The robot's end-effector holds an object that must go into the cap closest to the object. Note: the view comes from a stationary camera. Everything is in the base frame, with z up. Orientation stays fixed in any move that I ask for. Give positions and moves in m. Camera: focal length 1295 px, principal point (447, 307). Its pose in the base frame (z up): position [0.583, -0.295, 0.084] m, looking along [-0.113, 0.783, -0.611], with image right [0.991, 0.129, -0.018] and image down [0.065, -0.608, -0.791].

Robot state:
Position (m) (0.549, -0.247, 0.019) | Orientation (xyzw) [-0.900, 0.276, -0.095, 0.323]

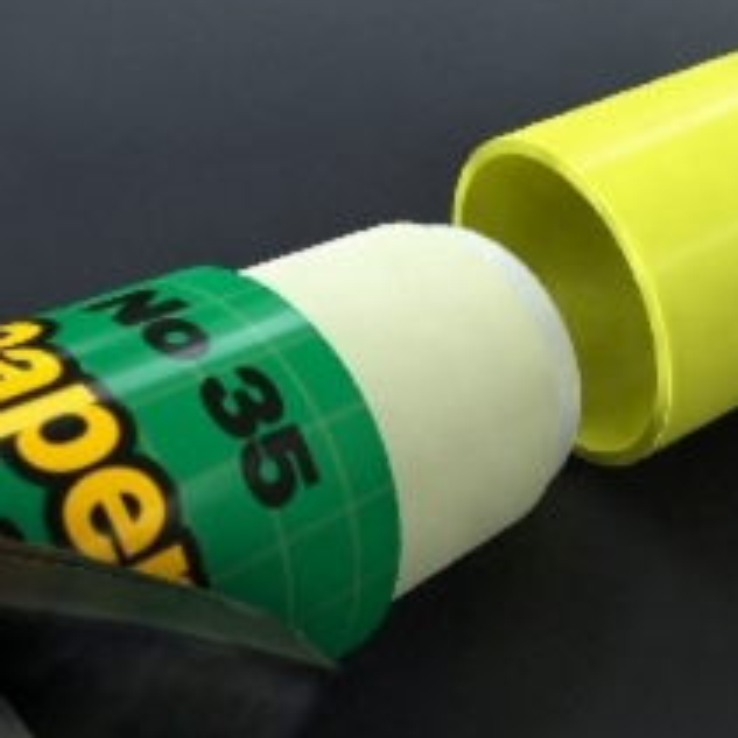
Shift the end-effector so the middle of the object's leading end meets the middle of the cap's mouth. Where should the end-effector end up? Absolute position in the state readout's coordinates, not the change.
(0.556, -0.242, 0.022)
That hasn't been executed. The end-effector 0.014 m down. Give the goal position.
(0.549, -0.247, 0.005)
